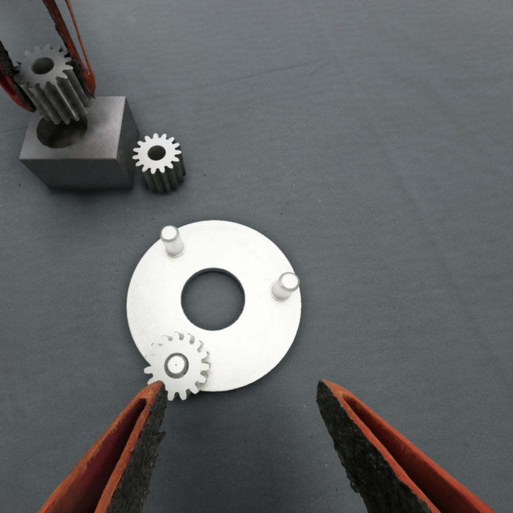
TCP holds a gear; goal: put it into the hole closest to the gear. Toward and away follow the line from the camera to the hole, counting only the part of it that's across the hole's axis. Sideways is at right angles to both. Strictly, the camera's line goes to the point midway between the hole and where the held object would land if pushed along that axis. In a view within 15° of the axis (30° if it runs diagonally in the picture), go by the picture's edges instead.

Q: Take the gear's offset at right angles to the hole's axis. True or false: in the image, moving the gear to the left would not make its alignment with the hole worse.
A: True
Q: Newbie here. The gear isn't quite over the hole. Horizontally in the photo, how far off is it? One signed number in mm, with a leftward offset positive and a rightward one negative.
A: -14 mm
